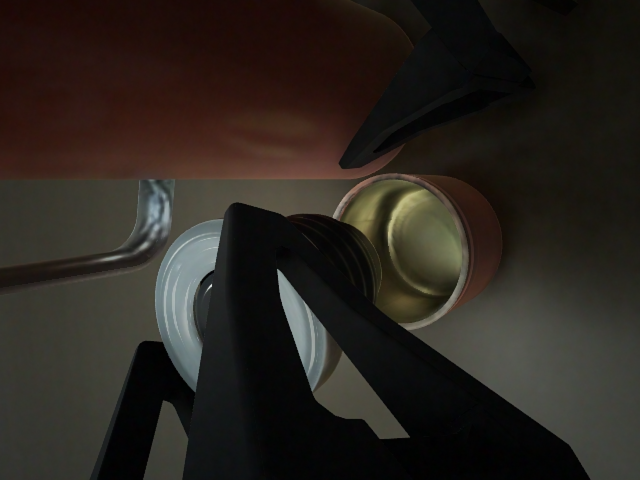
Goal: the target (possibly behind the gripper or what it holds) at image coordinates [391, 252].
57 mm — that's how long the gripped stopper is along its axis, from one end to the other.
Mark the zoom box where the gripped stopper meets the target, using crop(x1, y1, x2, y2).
crop(200, 140, 540, 480)
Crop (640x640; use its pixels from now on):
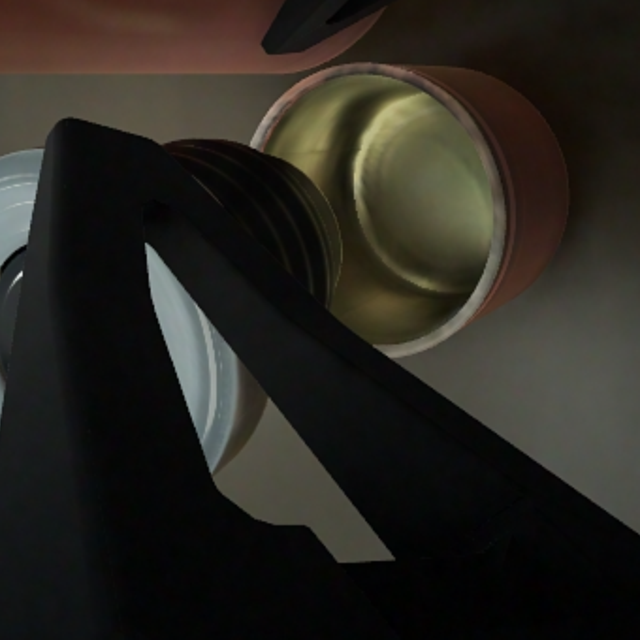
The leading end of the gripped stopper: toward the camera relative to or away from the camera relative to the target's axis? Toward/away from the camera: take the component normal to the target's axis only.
toward
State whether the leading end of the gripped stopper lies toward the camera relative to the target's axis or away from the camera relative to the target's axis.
toward
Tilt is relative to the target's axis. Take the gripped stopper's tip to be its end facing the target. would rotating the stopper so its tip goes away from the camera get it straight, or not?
no
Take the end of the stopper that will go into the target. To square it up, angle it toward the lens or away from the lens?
Toward the lens
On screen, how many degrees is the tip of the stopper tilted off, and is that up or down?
7°, up
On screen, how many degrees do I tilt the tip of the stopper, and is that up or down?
7°, down
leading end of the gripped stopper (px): [259, 241]
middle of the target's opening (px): [360, 212]
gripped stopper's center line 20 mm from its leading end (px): [201, 271]
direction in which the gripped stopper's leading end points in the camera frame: [0.49, -0.20, 0.85]
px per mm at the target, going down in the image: 4.7
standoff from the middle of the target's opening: 46.8 mm
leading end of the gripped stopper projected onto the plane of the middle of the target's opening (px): [382, 210]
